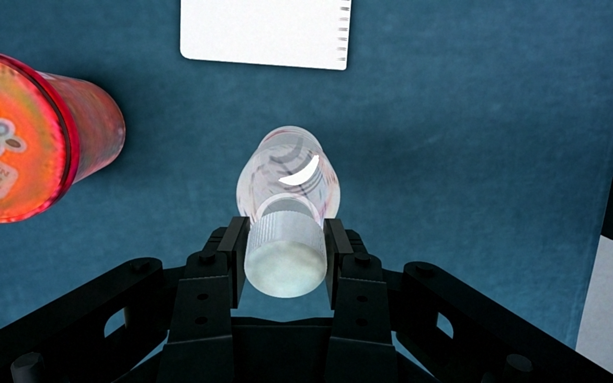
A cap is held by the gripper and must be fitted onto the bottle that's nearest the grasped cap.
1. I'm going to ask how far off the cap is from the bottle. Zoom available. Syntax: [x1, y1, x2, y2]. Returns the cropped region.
[220, 140, 360, 280]
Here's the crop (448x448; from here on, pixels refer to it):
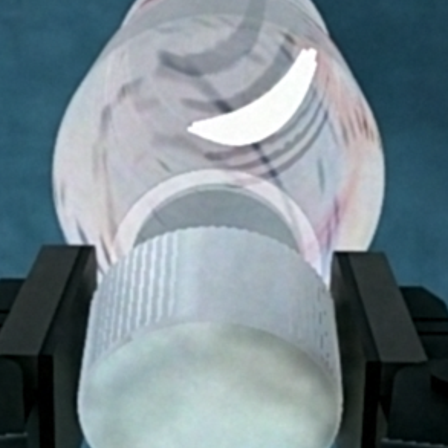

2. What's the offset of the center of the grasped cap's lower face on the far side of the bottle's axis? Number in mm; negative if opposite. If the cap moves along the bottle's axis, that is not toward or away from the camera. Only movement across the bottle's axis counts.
0

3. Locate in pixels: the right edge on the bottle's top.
[322, 276]

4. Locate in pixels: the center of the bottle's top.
[215, 272]

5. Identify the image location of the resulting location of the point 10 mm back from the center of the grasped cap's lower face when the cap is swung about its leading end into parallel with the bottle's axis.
[212, 354]

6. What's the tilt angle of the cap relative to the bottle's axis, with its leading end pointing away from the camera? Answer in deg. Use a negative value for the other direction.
-19

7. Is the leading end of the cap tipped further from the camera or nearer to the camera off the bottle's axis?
Nearer

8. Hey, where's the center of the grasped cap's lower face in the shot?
[213, 323]

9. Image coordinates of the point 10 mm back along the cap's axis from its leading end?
[211, 375]

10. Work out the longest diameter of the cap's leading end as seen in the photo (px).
246

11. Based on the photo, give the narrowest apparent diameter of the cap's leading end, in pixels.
186

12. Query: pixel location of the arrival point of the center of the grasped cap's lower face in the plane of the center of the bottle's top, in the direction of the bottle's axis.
[215, 271]

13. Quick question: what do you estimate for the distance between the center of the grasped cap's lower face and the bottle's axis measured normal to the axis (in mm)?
0
